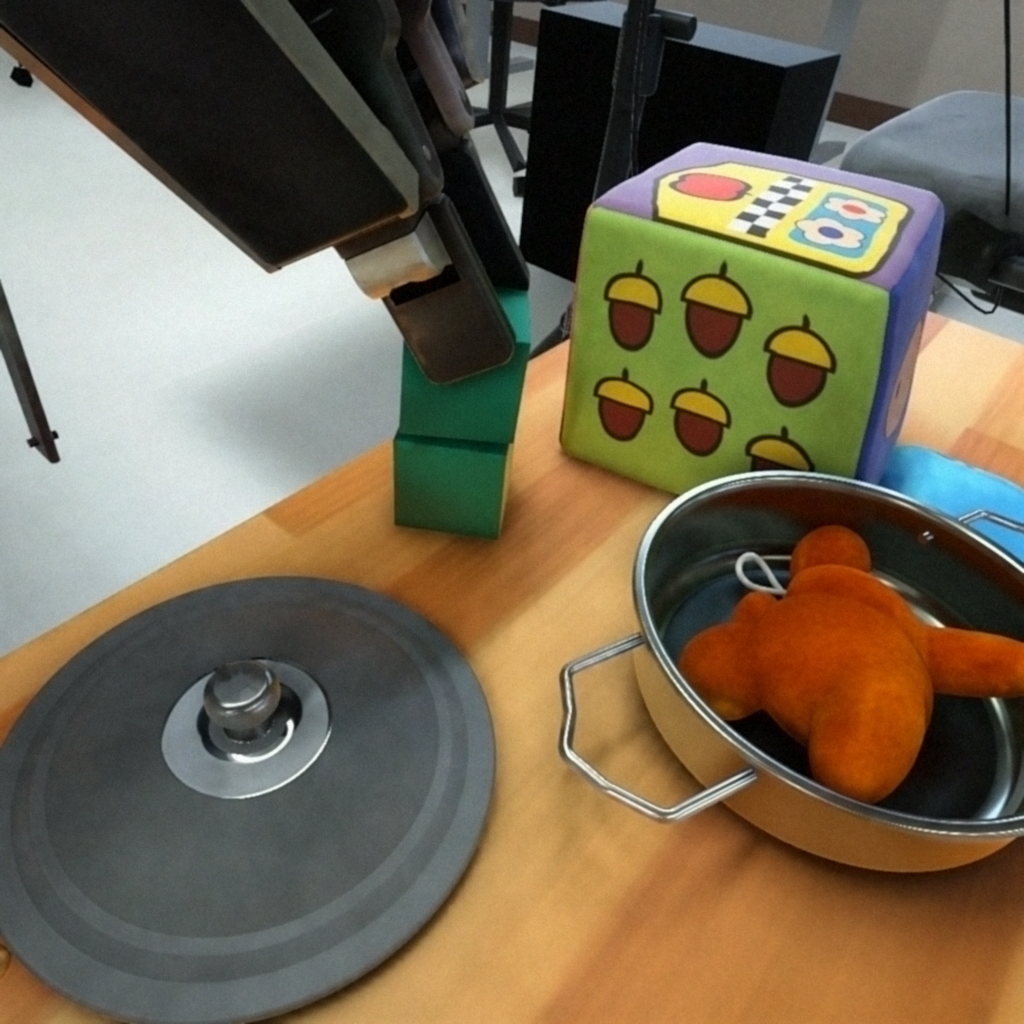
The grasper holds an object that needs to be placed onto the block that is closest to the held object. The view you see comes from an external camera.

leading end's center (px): [458, 405]
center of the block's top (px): [459, 416]
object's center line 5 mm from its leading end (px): [460, 389]
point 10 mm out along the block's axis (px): [460, 384]
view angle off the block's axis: 56.0°
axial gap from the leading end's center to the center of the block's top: 3.2 mm
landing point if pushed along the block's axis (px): [458, 415]
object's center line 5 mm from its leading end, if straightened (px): [459, 389]
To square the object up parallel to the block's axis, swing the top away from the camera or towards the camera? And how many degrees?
away, 1.8°
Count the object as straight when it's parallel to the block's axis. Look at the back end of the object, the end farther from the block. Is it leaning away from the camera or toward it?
Toward it
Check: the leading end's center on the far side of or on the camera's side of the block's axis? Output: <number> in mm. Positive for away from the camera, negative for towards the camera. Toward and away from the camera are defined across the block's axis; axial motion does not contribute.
0.5
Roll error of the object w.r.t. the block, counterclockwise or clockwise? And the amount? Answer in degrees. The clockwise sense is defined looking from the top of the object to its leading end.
counterclockwise, 7.9°
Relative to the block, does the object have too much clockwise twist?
No.
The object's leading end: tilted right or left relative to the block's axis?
left
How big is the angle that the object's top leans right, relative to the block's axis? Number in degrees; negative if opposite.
3.2
